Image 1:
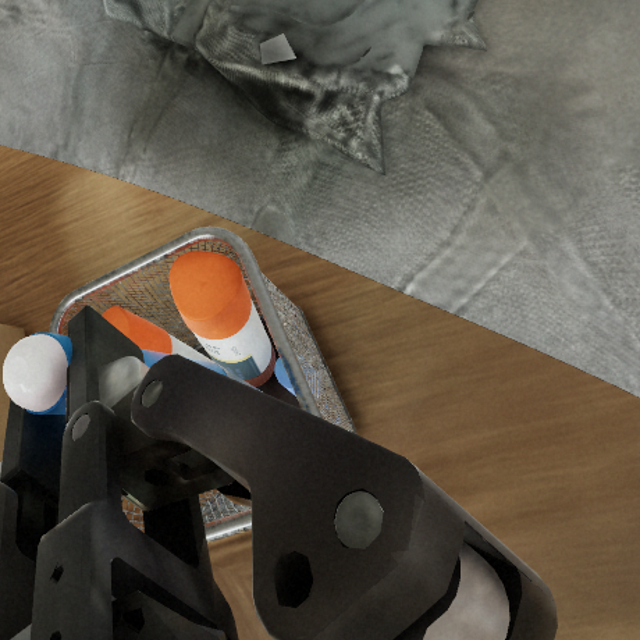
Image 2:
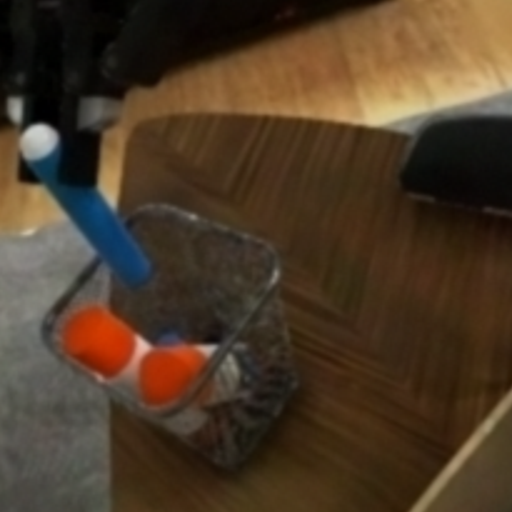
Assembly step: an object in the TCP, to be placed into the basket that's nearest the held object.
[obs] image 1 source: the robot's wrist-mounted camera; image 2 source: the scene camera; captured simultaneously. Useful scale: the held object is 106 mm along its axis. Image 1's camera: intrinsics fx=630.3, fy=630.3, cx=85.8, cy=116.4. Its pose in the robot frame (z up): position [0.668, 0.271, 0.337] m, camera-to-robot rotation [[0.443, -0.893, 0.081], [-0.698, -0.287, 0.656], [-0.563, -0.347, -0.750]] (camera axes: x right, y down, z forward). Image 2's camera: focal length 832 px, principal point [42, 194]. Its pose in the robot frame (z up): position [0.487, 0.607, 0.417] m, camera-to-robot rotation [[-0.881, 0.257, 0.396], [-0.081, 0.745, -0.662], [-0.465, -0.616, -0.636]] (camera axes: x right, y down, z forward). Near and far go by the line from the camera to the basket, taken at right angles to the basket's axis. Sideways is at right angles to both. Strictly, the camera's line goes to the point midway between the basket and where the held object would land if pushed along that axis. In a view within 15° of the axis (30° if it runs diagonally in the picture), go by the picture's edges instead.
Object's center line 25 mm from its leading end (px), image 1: [175, 384]
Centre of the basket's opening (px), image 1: [167, 384]
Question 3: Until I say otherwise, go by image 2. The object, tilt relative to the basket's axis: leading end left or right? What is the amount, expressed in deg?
1° right
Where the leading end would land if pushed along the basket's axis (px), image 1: [210, 387]
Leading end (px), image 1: [207, 387]
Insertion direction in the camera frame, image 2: [0.47, 0.62, 0.64]
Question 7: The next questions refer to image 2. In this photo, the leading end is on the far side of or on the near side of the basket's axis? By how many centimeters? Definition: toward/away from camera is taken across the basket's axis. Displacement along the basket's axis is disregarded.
1.7 cm to the far side
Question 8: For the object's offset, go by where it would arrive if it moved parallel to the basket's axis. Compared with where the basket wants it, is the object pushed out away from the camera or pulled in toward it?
Pushed out
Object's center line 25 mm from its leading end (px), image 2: [113, 244]
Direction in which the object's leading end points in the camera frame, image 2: [0.48, 0.61, 0.63]
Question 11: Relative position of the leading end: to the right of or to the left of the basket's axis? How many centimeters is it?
0.0 cm
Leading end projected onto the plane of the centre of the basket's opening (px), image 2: [137, 276]
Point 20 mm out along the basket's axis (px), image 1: [141, 382]
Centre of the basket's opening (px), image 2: [152, 298]
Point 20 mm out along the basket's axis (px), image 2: [136, 275]
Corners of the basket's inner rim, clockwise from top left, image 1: [49, 313], [225, 223], [336, 485], [105, 558]
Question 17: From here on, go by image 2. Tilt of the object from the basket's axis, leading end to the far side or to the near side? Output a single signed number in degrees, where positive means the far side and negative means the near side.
0
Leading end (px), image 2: [135, 273]
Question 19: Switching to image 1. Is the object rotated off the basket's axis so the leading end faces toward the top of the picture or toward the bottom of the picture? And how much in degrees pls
1° down
